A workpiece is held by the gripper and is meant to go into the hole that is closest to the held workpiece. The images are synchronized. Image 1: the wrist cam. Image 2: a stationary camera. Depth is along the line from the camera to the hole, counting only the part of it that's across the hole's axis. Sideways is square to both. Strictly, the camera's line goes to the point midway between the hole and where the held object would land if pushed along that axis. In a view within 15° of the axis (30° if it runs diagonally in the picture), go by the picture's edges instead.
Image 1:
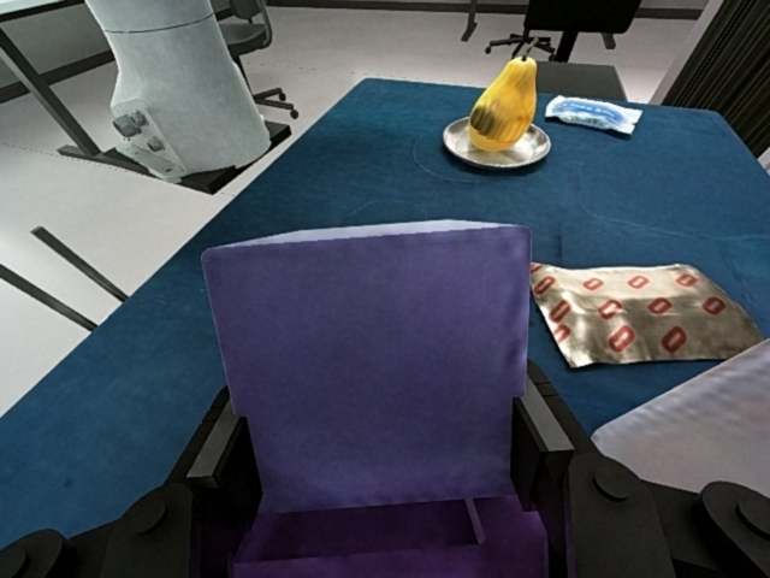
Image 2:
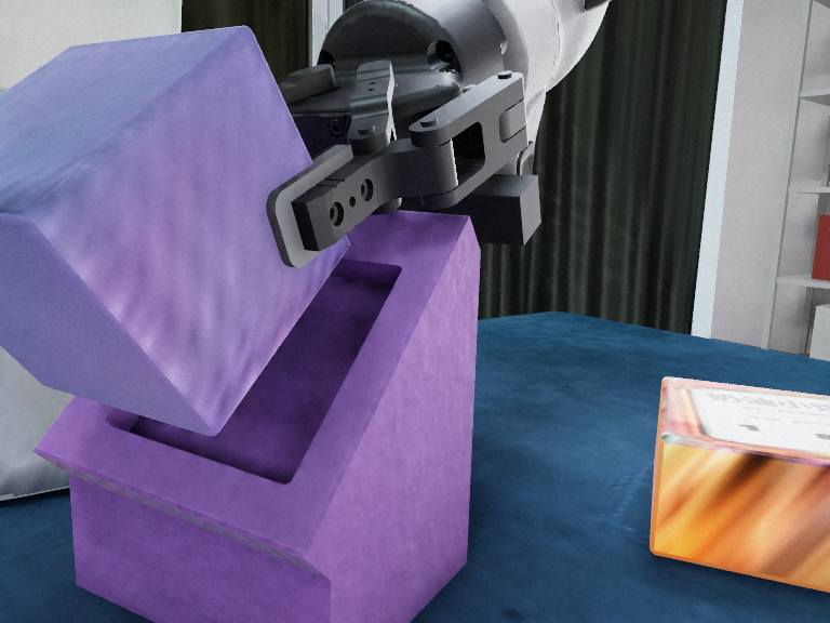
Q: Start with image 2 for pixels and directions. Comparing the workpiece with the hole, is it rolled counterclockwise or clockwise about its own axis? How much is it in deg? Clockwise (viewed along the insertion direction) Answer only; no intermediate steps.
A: 0°
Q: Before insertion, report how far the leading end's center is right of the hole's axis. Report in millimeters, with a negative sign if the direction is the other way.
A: -6.2
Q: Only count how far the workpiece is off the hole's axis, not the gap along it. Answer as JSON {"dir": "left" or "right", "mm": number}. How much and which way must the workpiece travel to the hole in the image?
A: {"dir": "right", "mm": 6.2}
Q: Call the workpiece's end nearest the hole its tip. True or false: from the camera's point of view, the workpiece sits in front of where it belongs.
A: False
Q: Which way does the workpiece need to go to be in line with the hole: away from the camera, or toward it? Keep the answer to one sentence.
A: It needs to go toward the camera.
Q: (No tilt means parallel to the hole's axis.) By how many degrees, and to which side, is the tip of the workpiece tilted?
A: 4° to the left
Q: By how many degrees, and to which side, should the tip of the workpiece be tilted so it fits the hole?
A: 4° to the right
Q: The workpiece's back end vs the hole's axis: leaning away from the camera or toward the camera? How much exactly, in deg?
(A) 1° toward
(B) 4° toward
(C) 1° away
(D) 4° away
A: D
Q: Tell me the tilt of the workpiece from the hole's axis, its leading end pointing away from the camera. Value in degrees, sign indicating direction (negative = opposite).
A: -4
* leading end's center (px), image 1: (385, 416)
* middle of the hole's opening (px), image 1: (358, 452)
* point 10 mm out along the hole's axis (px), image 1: (355, 428)
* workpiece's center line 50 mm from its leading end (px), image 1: (374, 289)
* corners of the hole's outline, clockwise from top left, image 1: (294, 407), (436, 394), (487, 543), (205, 566)
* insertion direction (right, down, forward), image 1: [0.10, 0.98, 0.15]
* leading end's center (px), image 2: (203, 316)
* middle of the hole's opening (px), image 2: (254, 344)
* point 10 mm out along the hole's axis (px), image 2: (238, 325)
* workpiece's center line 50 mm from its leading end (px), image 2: (105, 180)
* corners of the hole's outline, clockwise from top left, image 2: (230, 244), (404, 266), (288, 486), (102, 423)
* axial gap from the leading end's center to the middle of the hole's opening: 13.1 mm
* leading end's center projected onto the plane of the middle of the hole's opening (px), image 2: (224, 341)
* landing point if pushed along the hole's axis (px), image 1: (388, 448)
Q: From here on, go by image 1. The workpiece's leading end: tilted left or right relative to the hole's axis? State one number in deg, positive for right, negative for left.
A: -1
